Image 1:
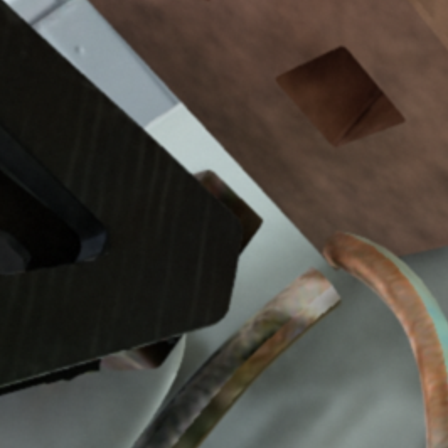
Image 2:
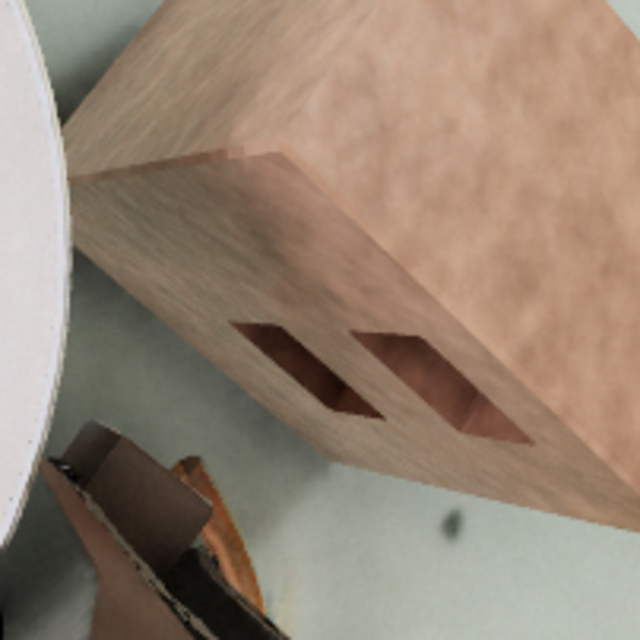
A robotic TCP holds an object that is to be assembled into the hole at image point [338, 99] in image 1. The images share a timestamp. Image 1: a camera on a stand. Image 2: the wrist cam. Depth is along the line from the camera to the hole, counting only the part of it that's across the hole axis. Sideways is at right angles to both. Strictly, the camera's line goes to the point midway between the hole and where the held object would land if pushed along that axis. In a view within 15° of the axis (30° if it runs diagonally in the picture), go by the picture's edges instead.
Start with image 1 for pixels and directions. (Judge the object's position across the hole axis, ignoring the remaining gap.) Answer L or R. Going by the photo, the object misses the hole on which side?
L
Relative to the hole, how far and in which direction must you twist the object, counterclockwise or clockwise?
Twist it 2.7° counterclockwise.
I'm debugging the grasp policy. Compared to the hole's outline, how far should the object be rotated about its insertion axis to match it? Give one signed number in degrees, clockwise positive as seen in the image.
-2.7°
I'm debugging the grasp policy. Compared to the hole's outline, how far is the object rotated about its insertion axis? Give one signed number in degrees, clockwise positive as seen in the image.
2.7°
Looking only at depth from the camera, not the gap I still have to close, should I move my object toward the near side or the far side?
Toward the near side.
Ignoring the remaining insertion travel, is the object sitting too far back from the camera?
Yes.
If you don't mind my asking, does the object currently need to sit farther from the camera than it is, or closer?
closer
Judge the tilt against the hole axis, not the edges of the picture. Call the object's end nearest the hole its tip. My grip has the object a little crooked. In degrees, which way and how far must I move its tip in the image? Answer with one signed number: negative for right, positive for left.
-4.3°
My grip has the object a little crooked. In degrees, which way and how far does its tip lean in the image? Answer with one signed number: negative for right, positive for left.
4.3°
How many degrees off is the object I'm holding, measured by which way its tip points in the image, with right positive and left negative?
-4.3°
